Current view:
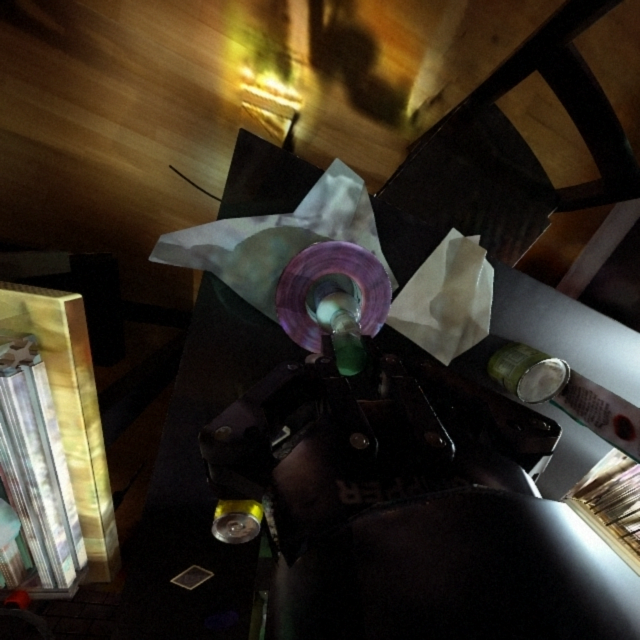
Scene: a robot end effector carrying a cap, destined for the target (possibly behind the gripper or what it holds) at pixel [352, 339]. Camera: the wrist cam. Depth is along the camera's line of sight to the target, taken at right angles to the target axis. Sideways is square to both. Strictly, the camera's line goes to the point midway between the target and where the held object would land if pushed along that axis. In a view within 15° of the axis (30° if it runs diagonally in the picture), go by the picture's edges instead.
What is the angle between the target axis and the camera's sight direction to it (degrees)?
27°

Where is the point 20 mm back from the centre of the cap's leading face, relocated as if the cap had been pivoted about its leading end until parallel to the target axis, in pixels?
(349, 358)

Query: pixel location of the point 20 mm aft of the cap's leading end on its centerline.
(349, 359)

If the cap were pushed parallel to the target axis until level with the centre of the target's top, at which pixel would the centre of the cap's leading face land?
(342, 342)

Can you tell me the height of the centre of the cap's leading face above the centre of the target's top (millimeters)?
8 mm

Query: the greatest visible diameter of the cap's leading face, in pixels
31 px

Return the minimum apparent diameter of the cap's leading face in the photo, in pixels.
28 px
